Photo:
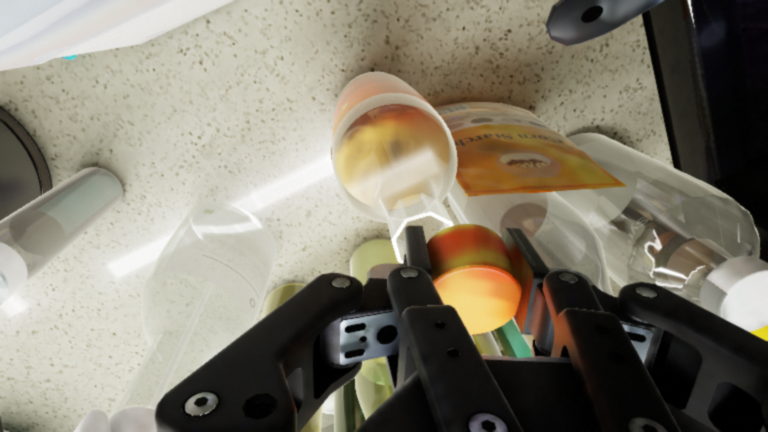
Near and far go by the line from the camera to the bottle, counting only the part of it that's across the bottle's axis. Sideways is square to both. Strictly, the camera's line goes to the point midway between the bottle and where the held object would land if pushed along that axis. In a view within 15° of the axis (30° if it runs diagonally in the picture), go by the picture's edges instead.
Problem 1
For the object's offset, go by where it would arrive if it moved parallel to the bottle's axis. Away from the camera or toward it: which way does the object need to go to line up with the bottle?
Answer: toward
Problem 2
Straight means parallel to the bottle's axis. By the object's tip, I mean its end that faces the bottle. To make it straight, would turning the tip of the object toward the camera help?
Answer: No
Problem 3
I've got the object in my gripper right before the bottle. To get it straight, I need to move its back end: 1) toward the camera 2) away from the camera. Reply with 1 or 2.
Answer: 1
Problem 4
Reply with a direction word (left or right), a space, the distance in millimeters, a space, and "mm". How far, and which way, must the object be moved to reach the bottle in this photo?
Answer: left 10.8 mm
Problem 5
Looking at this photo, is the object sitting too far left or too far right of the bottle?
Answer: It's sitting too far right.
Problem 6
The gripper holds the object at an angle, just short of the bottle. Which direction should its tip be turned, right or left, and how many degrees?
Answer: Left, 10 degrees
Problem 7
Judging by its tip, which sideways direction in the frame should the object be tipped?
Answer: Left
